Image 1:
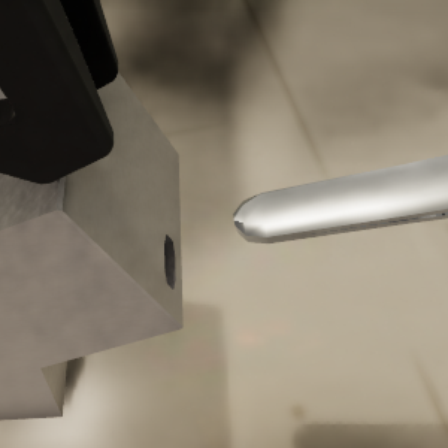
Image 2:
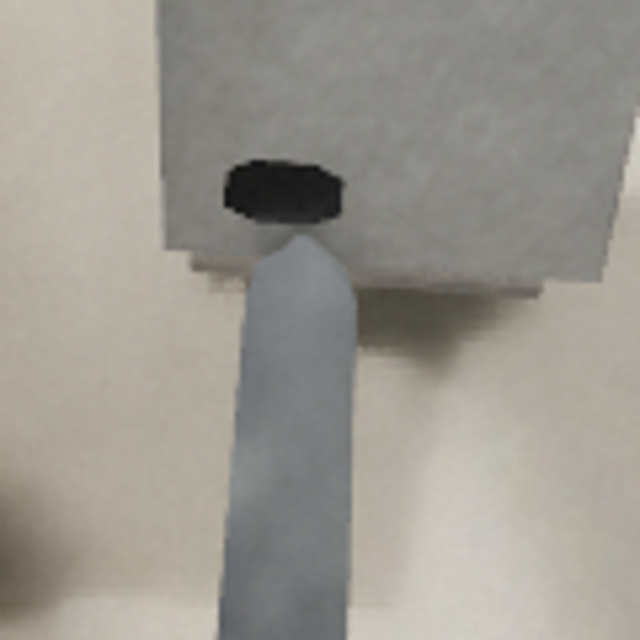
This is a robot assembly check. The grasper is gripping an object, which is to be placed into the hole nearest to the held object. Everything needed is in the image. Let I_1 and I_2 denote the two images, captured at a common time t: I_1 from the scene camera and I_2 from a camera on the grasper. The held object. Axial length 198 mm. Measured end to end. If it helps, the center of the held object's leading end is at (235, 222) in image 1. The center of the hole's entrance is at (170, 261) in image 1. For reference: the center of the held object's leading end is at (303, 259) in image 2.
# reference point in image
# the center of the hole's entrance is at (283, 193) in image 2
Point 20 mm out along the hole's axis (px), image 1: (259, 233)
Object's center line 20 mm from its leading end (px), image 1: (336, 205)
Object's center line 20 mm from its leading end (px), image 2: (293, 439)
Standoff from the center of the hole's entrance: 16.0 mm
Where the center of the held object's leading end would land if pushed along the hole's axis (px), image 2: (307, 162)
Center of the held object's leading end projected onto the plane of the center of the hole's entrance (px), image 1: (164, 246)

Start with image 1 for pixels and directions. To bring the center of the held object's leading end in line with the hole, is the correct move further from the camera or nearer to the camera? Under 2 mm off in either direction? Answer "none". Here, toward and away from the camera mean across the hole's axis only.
none

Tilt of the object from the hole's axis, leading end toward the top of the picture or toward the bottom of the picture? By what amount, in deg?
Up, 8°

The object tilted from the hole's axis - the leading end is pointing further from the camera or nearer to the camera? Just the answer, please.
Nearer
